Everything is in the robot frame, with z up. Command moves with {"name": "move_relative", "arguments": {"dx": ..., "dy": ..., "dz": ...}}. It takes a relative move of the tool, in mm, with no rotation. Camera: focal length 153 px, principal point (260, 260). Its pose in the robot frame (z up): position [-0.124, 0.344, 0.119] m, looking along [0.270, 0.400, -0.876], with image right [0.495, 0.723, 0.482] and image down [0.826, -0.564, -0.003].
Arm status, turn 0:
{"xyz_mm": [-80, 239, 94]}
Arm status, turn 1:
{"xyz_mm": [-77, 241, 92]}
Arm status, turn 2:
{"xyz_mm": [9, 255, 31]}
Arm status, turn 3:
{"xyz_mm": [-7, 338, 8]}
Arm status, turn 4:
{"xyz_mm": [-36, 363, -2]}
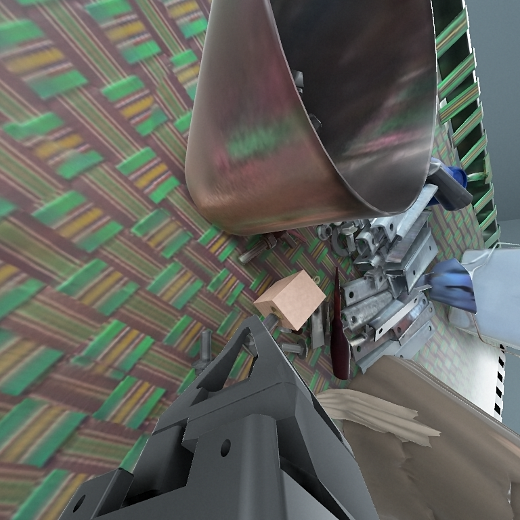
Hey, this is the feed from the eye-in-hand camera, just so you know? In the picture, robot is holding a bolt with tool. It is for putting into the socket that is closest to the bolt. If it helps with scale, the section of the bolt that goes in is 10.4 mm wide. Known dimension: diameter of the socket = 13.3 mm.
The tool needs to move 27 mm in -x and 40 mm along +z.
{"name": "move_relative", "arguments": {"dx": -27, "dy": 0, "dz": 40}}
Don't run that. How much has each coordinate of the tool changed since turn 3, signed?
[-29, 25, -10]
